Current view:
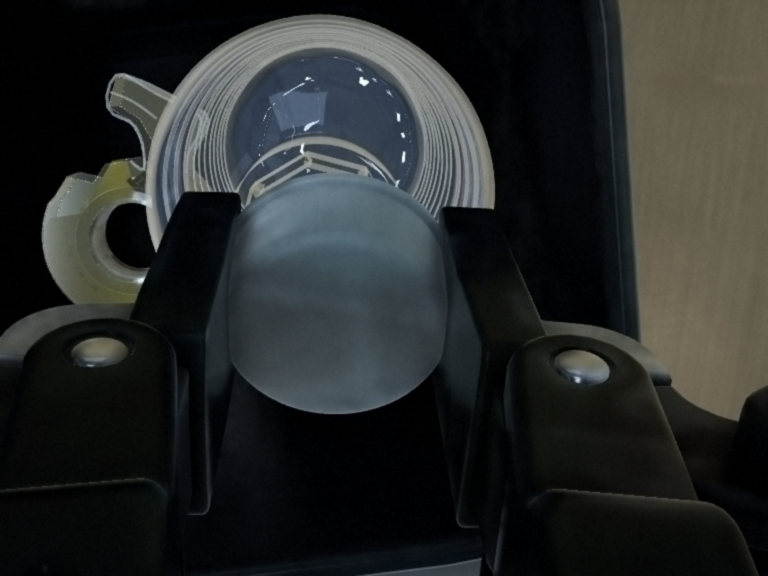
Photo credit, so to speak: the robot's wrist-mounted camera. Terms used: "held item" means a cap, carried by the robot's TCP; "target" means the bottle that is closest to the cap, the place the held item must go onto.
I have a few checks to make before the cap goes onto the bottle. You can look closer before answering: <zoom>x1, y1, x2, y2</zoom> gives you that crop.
<zoom>130, 30, 570, 470</zoom>
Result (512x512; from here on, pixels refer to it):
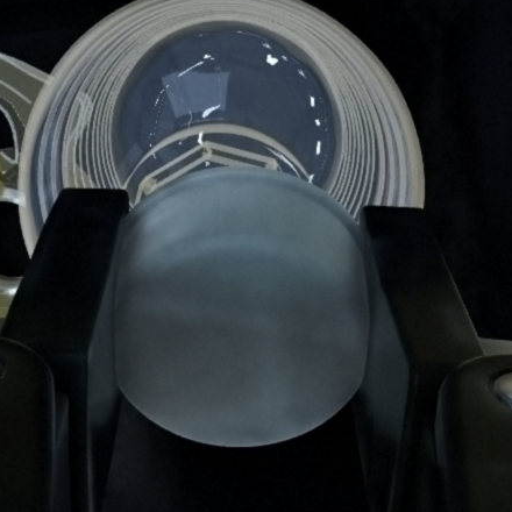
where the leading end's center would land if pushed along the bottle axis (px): [240, 270]
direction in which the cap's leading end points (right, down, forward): [-0.03, -0.59, 0.81]
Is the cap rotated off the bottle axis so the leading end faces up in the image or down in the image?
up
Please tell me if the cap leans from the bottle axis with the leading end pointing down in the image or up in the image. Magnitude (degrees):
up, 23 deg
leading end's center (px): [240, 283]
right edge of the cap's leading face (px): [374, 283]
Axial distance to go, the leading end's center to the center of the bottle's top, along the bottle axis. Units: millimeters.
Hard to tell from nearly end-on: roughly 2 to 16 mm. A side view would help.
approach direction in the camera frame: [-0.06, -0.22, 0.97]
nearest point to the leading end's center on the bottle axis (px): [218, 254]
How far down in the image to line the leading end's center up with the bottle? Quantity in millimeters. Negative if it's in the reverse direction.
-3.1
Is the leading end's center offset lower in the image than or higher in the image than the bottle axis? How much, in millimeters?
lower, 3.1 mm
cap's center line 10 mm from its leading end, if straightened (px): [240, 303]
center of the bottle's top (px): [218, 243]
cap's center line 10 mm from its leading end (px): [239, 340]
